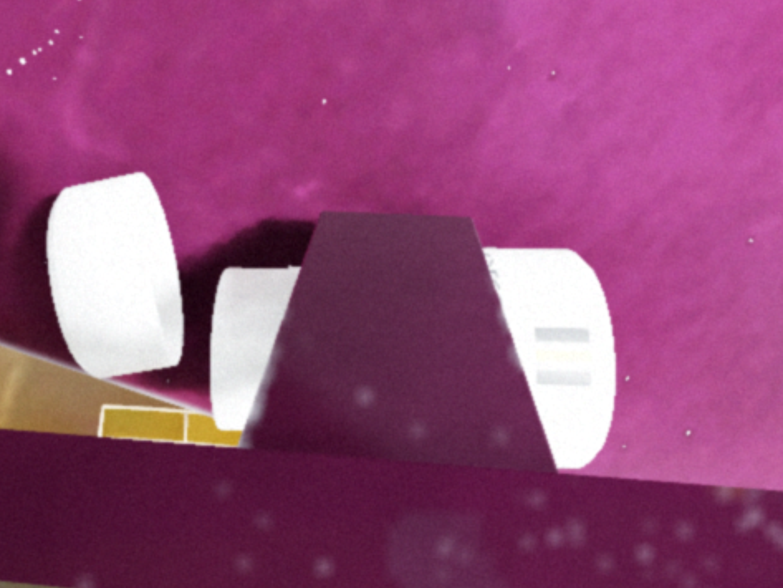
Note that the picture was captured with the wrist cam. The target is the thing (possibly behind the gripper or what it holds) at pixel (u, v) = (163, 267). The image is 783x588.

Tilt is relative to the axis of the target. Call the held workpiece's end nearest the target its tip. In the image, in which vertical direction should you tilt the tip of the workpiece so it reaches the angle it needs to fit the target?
Down
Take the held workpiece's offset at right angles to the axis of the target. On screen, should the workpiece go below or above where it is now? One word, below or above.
above
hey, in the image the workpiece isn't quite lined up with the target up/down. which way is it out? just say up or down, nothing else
down
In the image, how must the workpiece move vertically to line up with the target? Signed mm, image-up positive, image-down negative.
+14.5 mm
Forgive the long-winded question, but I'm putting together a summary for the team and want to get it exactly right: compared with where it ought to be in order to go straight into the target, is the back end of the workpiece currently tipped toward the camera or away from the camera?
Toward
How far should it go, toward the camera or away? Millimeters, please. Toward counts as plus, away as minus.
+4.8 mm
